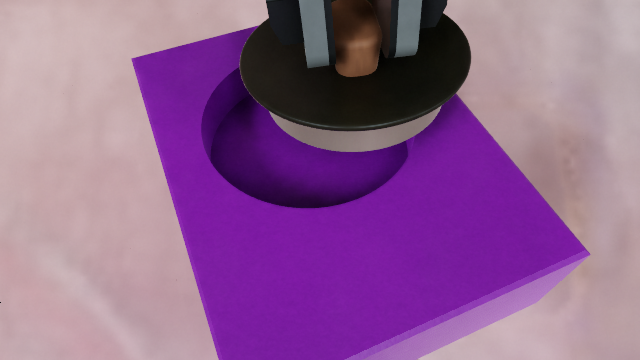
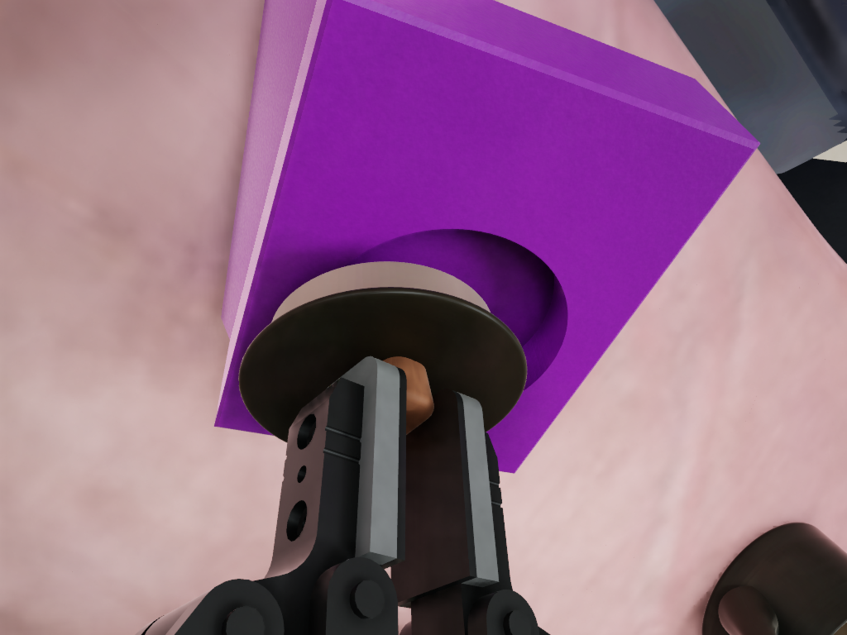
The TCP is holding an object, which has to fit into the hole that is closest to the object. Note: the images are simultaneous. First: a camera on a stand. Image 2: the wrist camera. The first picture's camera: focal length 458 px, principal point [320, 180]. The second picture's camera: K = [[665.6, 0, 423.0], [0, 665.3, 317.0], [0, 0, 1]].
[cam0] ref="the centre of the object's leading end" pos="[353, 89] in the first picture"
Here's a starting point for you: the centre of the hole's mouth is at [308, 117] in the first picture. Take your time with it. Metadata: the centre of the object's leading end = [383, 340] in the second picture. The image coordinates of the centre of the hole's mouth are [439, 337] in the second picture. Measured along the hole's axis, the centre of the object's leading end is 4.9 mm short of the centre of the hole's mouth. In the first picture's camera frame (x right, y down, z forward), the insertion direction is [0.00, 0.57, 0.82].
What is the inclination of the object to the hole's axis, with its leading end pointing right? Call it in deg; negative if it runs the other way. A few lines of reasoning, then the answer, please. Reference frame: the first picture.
Leading end at [353, 89]
20 mm back along its center line: [352, 26]
If it were straight, that would be at [358, 31]
The difference has a component of 6.2 px left
At about 4.0 px/mm, that's 6.2 / 4.0 = 1.6 mm
Its tail end leans asin(1.6 / 20) = 5° that way, so its leading end points right
Answer: 5
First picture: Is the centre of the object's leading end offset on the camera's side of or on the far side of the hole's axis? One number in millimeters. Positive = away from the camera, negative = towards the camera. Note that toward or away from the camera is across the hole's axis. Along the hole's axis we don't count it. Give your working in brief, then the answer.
The first picture: leading end at [353, 89], hole at [308, 117]
The second picture: leading end at [383, 340], hole at [439, 337]
Let g be the gap along the axis, d the offset away from the first picture's camera, and s the offset to the right in the first picture
s ≈ 12.6 mm
In the first picture it looks 7.4 mm out along the axis: 0.67 g + 0.74 d - 0.05 s = 7.4
In the second picture it looks -12.6 mm across the axis (right is positive): -0.81 d - 0.59 s = -12.6
Solving: g = 4.9 mm, d = 6.4 mm
Answer: 6.4
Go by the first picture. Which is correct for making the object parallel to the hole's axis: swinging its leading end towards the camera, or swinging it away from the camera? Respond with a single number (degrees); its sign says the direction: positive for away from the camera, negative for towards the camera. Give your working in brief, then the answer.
If it were straight, the object would be seen about 46° from end-on
It's seen about 51° from end-on
Its tail end leans 51 - 46 = 5° away from the camera, so its leading end points towards the camera
Answer: 5
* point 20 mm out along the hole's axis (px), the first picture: [307, 62]
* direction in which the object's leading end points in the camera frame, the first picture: [0.07, 0.65, 0.76]
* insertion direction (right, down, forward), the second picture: [-0.09, -0.66, 0.75]
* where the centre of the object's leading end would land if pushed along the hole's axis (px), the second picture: [382, 326]
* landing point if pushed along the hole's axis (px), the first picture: [352, 102]
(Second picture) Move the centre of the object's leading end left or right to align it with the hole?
right
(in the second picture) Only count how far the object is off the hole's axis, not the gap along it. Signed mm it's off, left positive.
13.0 mm
